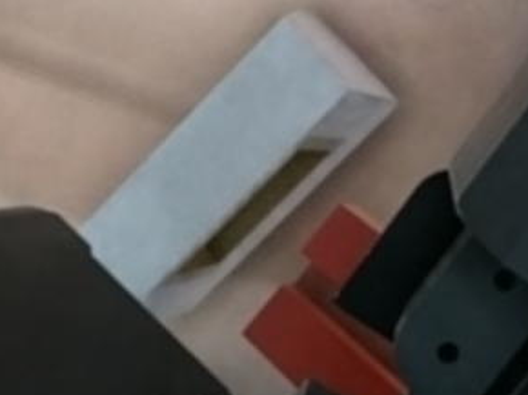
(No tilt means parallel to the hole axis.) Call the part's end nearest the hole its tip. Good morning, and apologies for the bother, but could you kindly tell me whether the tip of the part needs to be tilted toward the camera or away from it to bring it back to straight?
Toward
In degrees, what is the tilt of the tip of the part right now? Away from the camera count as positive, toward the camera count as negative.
+4°
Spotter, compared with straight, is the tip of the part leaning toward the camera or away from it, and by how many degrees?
Away from the camera, 4°
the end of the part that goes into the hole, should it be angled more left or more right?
right
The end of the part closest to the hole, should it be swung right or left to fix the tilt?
It should be swung right.
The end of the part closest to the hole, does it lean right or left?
It leans left.
